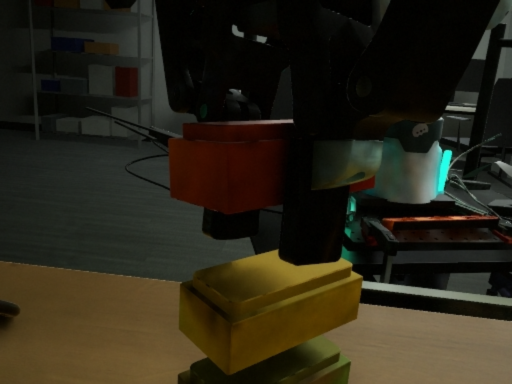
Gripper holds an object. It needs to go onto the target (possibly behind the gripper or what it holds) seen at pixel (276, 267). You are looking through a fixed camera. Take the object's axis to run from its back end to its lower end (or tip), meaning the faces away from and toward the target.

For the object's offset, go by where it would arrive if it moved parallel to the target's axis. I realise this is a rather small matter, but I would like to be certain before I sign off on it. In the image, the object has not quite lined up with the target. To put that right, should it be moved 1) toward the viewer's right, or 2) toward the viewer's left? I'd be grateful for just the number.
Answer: 1

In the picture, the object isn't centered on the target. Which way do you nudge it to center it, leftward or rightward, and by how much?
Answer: Rightward, 1.9 mm

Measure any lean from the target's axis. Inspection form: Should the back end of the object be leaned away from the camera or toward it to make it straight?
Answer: The back end should be leaned 6° toward the camera.

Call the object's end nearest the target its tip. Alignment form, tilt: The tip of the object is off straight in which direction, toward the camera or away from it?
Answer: The tip is off straight by 6° toward the camera.

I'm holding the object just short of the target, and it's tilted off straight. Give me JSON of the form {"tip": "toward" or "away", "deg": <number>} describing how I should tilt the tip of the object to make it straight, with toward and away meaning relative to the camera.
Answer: {"tip": "away", "deg": 6}

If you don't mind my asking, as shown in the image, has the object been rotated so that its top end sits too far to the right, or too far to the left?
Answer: Its top end sits 5° too far to the left.

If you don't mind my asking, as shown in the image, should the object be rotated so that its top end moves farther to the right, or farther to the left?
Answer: Its top end should move 5° farther to the right.

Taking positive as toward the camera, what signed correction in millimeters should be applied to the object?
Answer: -8.3 mm

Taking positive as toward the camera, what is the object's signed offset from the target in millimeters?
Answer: +8.3 mm
